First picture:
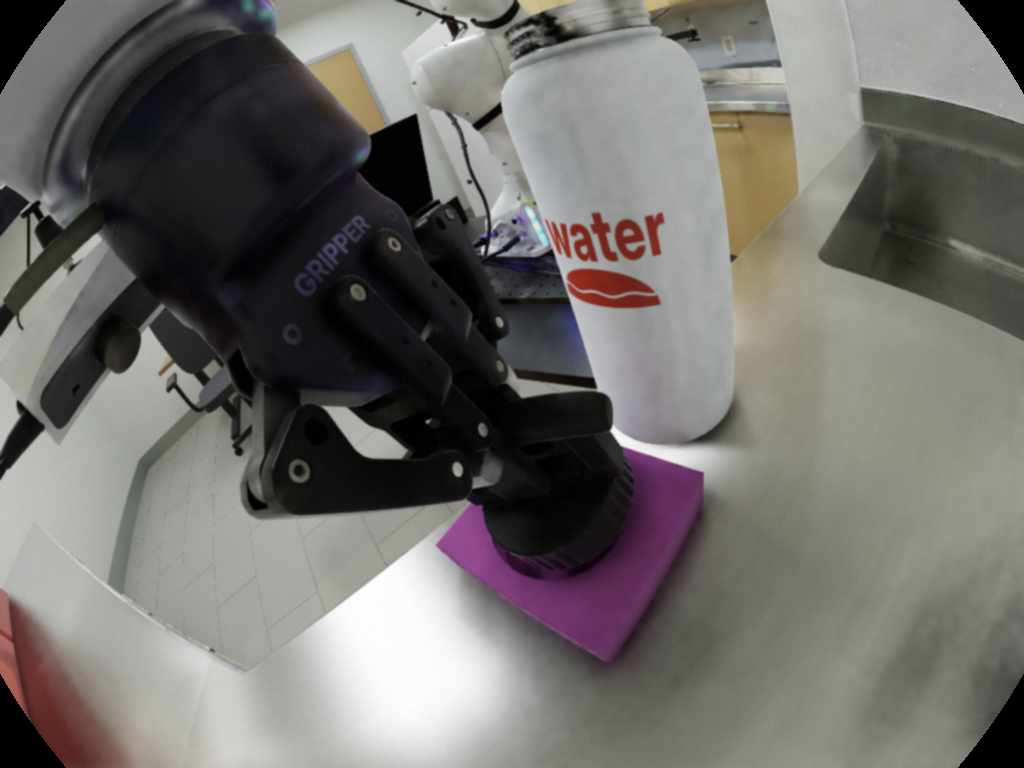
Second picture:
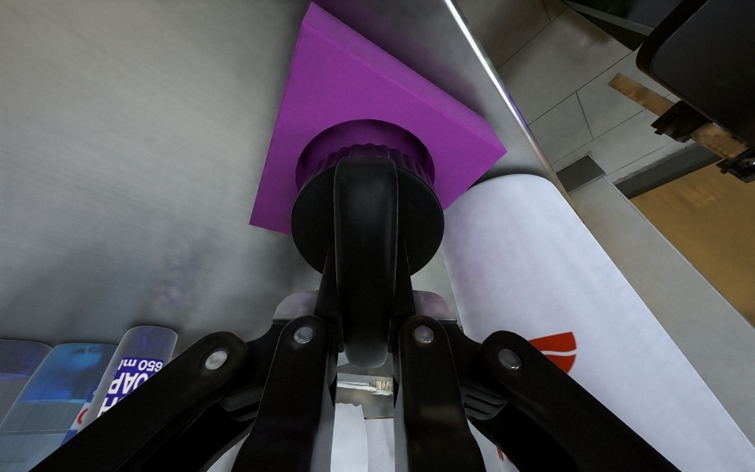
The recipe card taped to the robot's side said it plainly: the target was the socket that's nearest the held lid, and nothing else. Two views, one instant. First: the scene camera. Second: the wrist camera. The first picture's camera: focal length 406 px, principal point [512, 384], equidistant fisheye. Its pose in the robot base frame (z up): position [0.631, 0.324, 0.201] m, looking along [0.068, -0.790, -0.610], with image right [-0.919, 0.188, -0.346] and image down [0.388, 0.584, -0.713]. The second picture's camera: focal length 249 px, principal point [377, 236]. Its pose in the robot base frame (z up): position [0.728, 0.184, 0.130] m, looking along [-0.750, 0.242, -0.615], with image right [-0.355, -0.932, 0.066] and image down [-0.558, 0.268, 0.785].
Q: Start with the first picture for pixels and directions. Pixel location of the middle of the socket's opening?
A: [556, 513]
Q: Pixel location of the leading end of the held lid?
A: [567, 501]
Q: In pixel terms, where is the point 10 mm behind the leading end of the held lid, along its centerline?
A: [556, 492]
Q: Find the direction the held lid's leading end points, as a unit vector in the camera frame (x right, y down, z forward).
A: [0.59, 0.61, 0.53]
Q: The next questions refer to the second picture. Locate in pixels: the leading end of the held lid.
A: [369, 211]
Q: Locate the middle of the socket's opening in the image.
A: [366, 186]
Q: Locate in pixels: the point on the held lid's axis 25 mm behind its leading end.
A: [368, 241]
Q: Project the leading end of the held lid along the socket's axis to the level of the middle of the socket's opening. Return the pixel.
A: [368, 198]
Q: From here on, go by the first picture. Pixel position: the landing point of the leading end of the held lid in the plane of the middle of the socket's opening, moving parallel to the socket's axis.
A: [572, 511]
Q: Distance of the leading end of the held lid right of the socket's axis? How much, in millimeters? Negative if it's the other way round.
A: 8
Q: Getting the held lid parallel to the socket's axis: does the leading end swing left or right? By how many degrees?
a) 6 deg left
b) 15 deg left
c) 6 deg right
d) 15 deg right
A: b
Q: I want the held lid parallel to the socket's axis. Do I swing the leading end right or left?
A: left
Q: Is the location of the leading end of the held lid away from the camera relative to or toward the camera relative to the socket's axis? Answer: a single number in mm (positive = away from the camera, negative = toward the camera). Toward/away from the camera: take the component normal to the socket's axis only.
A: -3
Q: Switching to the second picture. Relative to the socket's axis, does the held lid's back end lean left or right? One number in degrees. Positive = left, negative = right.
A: 3
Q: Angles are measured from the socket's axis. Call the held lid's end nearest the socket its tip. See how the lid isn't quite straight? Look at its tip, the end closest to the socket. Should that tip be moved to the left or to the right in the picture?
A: Left
